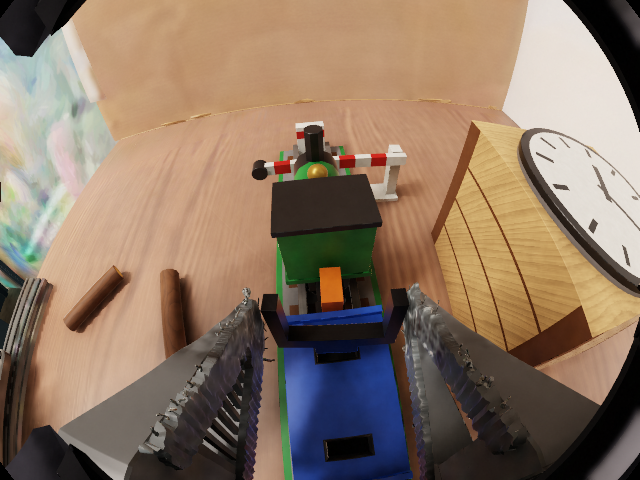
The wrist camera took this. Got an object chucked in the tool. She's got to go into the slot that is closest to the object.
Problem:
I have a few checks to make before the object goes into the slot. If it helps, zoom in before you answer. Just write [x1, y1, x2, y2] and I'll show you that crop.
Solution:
[280, 290, 390, 400]
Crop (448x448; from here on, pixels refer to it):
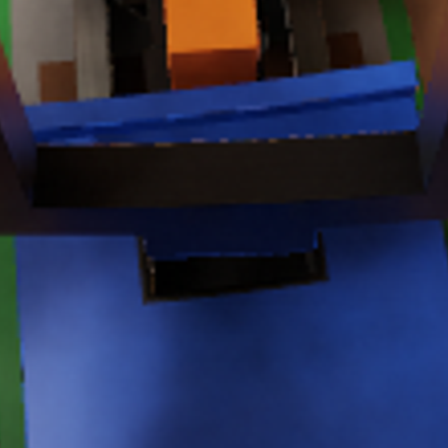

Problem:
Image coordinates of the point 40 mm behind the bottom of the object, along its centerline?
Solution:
(223, 61)

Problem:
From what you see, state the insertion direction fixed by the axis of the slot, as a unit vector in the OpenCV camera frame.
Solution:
[0.04, 0.61, 0.79]

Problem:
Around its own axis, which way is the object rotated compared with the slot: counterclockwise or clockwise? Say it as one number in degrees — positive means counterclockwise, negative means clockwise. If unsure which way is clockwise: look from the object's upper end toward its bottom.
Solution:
-5.3

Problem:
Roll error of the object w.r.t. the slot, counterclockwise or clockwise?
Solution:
clockwise

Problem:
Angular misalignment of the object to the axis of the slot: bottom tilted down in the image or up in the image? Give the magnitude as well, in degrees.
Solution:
down, 8.3 degrees

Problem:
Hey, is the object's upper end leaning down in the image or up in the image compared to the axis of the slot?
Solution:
up

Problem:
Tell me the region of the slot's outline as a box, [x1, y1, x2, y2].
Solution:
[143, 204, 319, 295]

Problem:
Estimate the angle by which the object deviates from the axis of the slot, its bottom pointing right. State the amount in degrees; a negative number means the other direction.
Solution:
+1.3

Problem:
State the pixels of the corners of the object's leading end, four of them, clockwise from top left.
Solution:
(150, 207), (308, 201), (312, 255), (149, 261)

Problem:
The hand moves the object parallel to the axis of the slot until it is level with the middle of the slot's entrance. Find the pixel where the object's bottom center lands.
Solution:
(229, 250)

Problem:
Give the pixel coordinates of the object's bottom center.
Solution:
(230, 231)

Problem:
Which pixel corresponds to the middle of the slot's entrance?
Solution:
(230, 250)

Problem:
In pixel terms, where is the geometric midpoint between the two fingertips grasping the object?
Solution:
(225, 91)

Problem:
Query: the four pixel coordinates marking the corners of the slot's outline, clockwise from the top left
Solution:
(143, 223), (308, 204), (319, 274), (150, 295)
